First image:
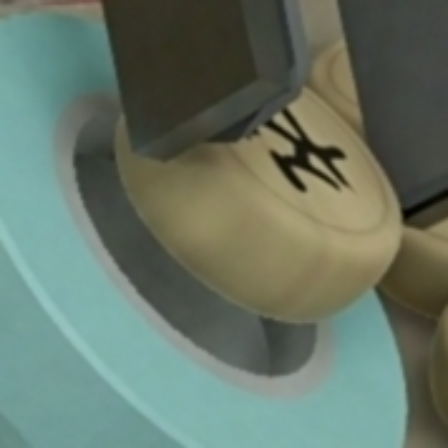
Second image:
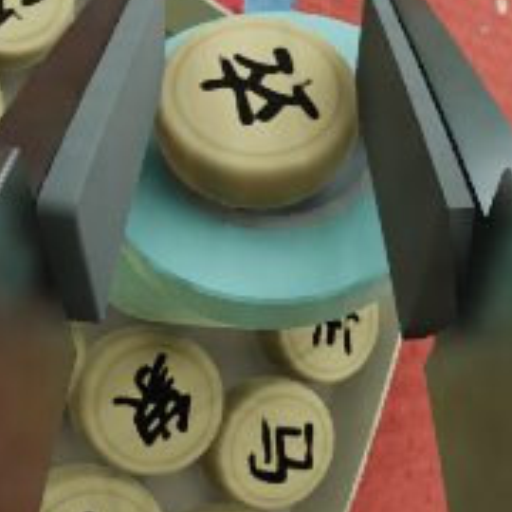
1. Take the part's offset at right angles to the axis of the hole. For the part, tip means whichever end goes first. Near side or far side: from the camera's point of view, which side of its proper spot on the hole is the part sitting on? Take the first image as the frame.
Far side

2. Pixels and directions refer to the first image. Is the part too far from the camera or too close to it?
Too far from the camera, by 3.3 mm.

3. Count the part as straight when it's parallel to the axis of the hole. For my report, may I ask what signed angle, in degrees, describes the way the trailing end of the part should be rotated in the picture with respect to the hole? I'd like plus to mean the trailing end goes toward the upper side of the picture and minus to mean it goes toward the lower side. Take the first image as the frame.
-6°

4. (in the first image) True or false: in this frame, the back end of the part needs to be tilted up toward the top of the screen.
False
